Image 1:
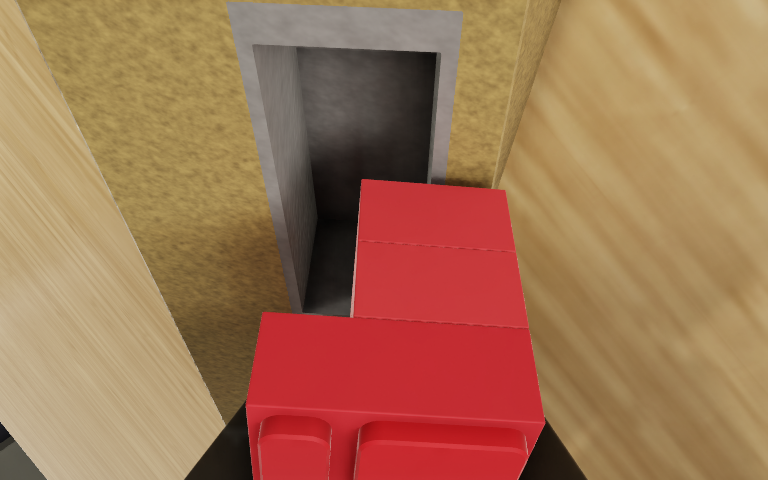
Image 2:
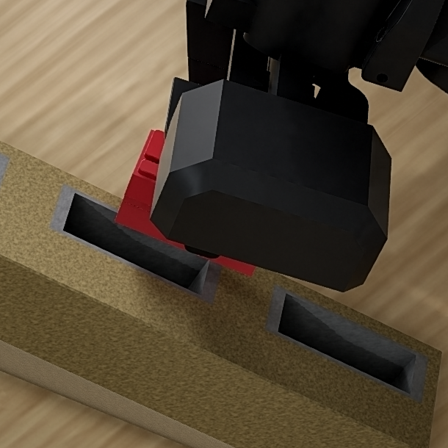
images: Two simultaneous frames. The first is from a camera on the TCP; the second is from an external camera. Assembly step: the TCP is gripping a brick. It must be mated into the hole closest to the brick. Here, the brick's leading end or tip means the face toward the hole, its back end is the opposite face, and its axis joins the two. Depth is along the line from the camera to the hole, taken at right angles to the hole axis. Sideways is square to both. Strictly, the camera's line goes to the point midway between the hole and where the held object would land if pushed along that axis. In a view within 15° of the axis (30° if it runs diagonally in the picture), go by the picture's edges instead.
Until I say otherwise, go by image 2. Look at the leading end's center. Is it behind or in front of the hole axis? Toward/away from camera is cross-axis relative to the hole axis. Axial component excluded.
Behind

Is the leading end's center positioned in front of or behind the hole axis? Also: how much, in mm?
10.6 mm behind

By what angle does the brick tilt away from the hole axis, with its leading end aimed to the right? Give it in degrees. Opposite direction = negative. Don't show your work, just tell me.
9

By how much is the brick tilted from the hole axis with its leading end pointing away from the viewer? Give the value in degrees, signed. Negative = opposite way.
-1

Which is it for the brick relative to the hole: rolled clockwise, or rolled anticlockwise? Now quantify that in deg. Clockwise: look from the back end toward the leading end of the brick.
5 degrees clockwise

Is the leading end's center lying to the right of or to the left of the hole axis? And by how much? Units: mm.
11.7 mm right

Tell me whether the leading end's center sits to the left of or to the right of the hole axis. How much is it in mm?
11.7 mm right
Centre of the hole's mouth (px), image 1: [355, 214]
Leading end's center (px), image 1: [409, 321]
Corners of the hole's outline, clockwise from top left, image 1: [251, 44], [441, 52], [419, 319], [302, 312]
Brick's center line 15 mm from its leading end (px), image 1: [410, 421]
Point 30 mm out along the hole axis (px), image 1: [326, 454]
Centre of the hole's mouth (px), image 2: [137, 244]
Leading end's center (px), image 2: [188, 234]
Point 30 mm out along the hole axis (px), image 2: [176, 187]
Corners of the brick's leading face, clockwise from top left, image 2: [126, 192], [261, 246], [251, 277], [114, 221]
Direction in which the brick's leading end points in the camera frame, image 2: [-0.29, 0.67, 0.69]
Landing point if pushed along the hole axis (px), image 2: [179, 246]
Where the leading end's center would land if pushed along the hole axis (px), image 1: [411, 279]
